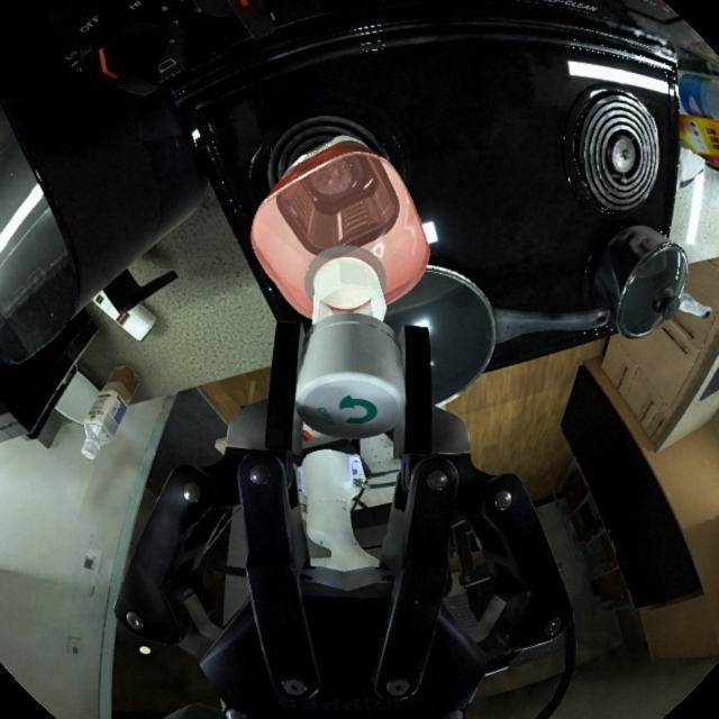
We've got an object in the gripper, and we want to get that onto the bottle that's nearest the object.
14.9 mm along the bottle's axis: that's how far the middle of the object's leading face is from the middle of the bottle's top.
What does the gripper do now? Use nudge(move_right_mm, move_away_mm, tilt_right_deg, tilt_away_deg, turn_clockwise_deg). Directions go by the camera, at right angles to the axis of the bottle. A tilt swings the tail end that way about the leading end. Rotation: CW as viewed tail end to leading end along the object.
nudge(0.4, -4.0, 5, -4, 0)

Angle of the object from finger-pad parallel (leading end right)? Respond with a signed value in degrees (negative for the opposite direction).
0
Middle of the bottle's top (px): [349, 315]
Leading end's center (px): [351, 352]
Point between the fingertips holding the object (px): [352, 334]
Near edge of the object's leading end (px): [347, 312]
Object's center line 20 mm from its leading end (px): [350, 403]
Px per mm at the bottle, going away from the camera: 2.4
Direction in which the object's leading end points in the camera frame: [0.00, -0.71, 0.71]
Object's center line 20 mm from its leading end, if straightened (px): [356, 399]
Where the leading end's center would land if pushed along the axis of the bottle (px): [349, 325]
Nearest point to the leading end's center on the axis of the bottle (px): [352, 342]
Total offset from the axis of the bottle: 4 mm
